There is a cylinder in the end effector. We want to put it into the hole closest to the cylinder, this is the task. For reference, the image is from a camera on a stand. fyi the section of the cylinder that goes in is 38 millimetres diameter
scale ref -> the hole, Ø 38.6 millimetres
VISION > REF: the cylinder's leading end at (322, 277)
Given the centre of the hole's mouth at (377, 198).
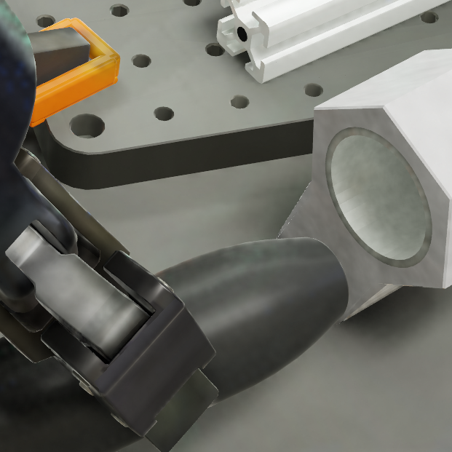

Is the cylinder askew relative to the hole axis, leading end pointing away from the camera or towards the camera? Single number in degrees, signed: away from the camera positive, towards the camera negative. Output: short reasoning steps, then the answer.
Leading end at (322, 277)
50 mm back along its center line: (184, 339)
If it were straight, that would be at (186, 355)
The difference has a component of 5.6 px towards the camera
At about 1.76 px/mm, that's 5.6 / 1.76 = 3.2 mm
Its back end leans asin(3.2 / 50) = 4° that way, so its leading end points away from the camera
So: 4
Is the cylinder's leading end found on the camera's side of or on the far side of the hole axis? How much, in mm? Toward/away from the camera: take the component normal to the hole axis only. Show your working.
Leading end at (322, 277), hole at (377, 198)
Gap along the axis ≈ 23.4 mm
Pushed straight in, it lands at (381, 243)
Its miss has a component of 18.6 px away from the camera
Scale that way ≈ 1.97 px/mm
Offset = 18.6 / 1.97 = 9.4 mm
So: far side, 9.4 mm
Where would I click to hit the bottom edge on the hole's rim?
(411, 257)
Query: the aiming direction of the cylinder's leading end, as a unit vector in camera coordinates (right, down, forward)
[0.76, -0.32, 0.56]
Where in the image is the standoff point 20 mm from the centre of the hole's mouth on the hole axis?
(325, 226)
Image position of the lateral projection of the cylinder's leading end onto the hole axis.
(316, 231)
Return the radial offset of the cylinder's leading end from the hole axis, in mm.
15.2 mm
